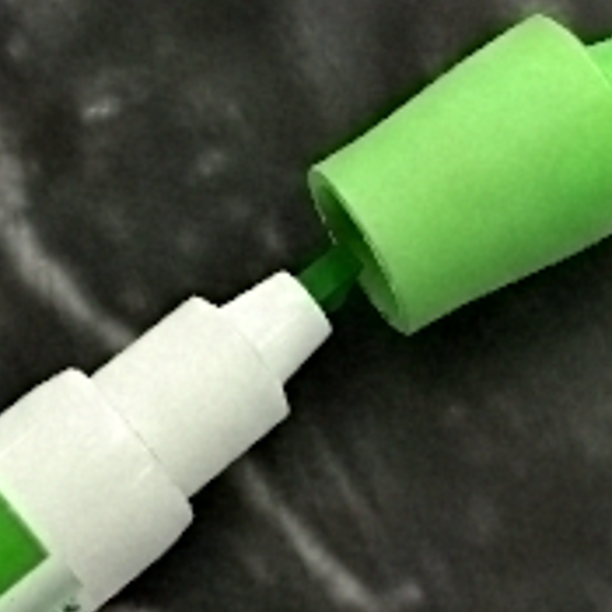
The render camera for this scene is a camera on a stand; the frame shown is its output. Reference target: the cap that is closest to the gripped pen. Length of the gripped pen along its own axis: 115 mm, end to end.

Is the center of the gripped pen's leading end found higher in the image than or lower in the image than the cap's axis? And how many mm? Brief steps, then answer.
Leading end at (353,259), cap at (357,252)
Gap along the axis ≈ 0.5 mm
Pushed straight in, it lands at (358,256)
Its miss has a component of 3.1 px down in the image
Scale that way ≈ 12.4 px/mm
Offset = 3.1 / 12.4 = 0.2 mm
Final answer: lower, 0.2 mm

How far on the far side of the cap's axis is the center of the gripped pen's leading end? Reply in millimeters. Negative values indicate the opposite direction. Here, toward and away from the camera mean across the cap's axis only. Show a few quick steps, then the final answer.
Leading end at (353,259), cap at (357,252)
Gap along the axis ≈ 0.5 mm
Pushed straight in, it lands at (358,256)
Its miss has a component of 1.0 px farther from the camera
Scale that way ≈ 2.14 px/mm
Offset = 1.0 / 2.14 = 0.5 mm
Final answer: +0.5

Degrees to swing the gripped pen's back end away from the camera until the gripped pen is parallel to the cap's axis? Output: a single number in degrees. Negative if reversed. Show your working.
If it were straight, the gripped pen would be seen about 80° from end-on
It's seen about 78° from end-on
Its back end leans 80 - 78 = 2° closer to the camera, so its leading end points farther from the camera
Final answer: +2

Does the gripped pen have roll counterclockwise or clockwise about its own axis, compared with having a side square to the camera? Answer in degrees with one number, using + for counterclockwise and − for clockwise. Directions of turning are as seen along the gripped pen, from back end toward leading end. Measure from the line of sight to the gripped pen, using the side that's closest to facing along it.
+16

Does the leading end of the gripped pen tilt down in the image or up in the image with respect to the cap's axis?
up

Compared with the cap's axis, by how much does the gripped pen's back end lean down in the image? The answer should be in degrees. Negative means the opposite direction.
+8
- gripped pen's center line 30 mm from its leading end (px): (63,494)
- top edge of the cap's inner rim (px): (316,184)
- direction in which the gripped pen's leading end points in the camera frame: [0.77, -0.62, 0.17]
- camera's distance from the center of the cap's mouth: 18.8 cm
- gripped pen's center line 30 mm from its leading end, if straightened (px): (31,449)
